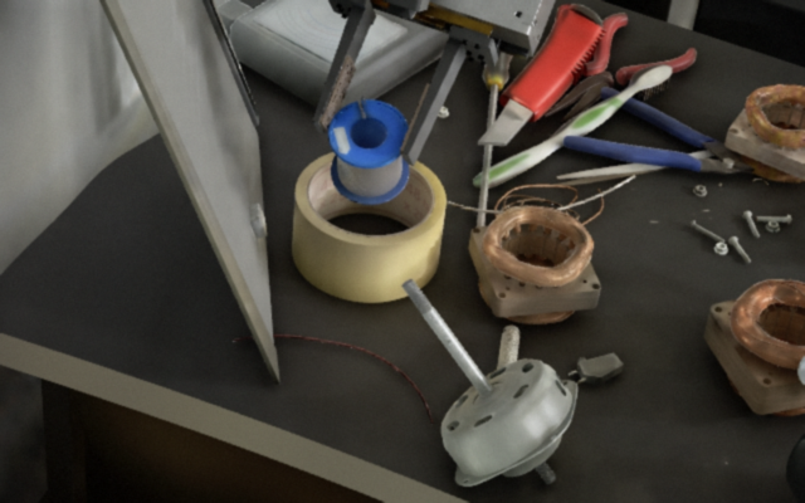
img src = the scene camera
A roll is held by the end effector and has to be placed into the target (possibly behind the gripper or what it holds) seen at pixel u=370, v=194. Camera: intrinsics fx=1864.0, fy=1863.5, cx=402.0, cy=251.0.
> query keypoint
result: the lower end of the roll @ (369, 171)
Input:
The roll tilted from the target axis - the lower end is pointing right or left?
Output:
Right

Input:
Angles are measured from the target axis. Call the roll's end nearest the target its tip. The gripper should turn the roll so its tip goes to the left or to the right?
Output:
So the tip goes to the left.

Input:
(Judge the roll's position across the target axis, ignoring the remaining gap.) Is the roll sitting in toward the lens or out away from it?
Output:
in

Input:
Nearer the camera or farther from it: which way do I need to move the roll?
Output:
Farther from it.

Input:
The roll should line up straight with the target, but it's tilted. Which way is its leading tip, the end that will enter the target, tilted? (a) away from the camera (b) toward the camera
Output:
a

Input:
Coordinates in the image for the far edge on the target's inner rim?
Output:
(374, 156)

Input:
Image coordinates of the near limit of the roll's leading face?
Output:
(367, 205)

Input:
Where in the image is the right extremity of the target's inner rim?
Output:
(432, 201)

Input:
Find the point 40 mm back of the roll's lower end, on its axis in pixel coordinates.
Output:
(368, 136)

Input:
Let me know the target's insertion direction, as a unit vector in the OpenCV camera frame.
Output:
[-0.09, 0.75, 0.66]

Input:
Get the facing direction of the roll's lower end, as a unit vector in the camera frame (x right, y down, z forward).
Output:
[0.00, 0.50, 0.86]

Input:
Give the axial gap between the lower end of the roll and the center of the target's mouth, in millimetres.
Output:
22.6 mm

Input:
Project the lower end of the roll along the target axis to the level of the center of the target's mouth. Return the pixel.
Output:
(367, 199)
